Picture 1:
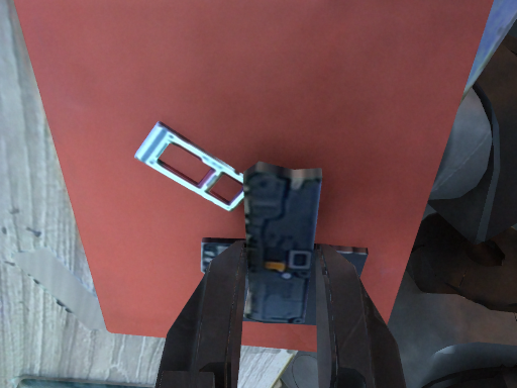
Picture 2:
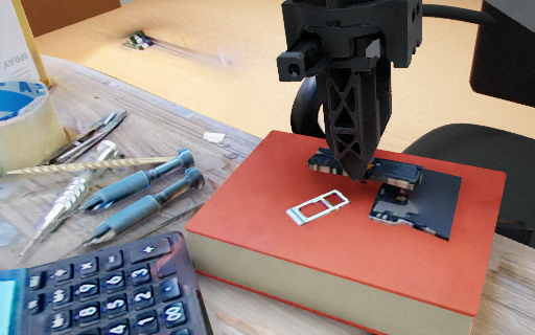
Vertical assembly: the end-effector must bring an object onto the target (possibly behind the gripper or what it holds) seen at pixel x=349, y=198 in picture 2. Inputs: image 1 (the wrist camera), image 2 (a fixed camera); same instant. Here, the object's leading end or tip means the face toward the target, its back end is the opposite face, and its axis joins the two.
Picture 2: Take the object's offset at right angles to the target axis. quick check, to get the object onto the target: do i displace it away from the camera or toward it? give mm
toward the camera, 11 mm
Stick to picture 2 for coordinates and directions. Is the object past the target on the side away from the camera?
Yes
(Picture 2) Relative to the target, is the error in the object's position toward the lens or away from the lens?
Away from the lens
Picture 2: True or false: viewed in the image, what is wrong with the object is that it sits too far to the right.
True
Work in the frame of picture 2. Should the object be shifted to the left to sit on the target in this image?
Yes
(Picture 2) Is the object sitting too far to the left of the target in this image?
No
